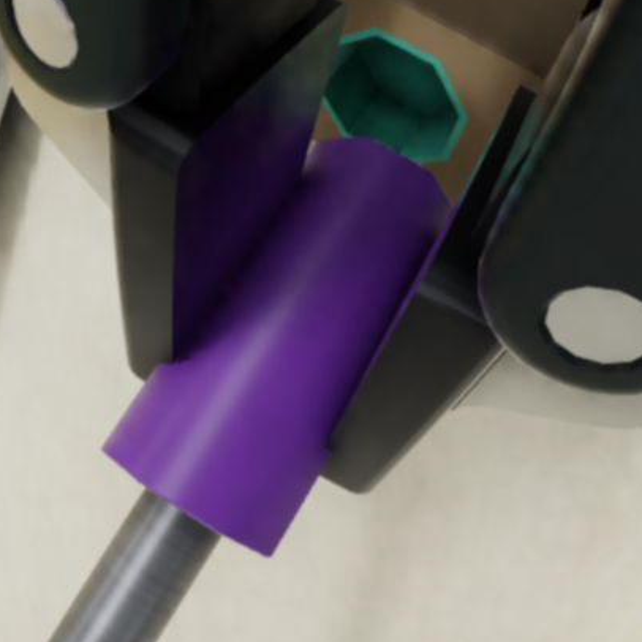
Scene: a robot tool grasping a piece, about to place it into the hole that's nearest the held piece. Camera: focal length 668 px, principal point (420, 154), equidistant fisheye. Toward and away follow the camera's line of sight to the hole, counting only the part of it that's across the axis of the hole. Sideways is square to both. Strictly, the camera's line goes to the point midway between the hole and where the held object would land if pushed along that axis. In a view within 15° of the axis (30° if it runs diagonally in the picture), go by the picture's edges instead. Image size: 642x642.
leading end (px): (385, 193)
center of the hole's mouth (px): (386, 102)
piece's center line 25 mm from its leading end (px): (258, 392)
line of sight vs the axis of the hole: 47°
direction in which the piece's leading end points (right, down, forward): [0.44, -0.71, 0.54]
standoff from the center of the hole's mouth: 0.0146 m
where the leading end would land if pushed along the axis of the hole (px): (438, 112)
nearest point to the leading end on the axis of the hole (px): (329, 178)
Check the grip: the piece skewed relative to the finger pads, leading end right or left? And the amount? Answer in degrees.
1° right
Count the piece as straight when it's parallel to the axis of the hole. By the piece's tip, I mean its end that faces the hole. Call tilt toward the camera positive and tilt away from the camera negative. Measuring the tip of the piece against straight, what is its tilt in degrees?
+8°
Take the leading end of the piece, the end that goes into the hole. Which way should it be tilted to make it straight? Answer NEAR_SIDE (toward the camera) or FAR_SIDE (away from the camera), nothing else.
FAR_SIDE
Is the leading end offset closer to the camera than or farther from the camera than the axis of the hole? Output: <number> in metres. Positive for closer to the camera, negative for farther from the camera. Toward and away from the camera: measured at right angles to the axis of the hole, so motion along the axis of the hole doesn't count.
0.0037
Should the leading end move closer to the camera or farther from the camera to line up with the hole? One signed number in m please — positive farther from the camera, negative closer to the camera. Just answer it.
0.0037
